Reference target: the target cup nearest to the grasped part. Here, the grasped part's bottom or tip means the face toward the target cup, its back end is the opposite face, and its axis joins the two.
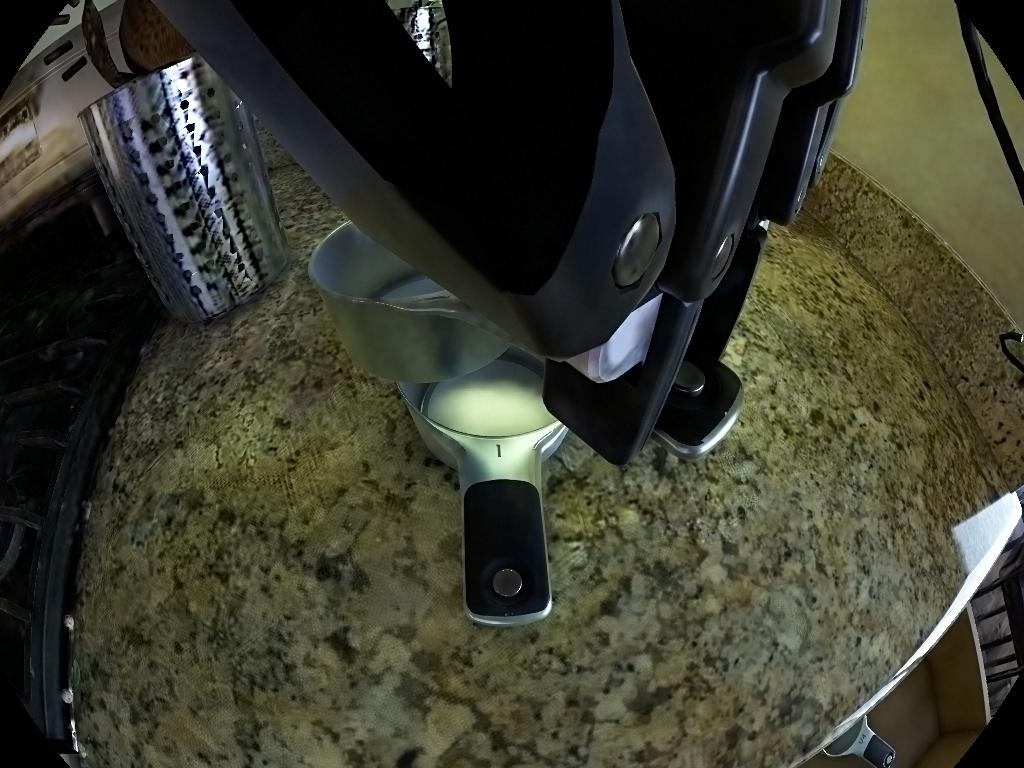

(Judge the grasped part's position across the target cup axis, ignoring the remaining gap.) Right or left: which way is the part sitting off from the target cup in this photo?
left
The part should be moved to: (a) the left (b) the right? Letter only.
b
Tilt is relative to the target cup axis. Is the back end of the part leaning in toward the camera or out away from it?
away
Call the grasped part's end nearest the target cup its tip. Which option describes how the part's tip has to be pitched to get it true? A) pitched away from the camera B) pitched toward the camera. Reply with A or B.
A
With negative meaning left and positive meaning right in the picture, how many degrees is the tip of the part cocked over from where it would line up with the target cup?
3°
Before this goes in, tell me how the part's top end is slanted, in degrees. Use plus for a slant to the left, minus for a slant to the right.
+3°
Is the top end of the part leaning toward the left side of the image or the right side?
Left side
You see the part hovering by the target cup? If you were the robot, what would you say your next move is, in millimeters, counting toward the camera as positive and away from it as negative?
-4.9 mm
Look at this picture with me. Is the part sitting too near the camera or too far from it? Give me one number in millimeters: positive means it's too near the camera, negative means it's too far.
+4.9 mm
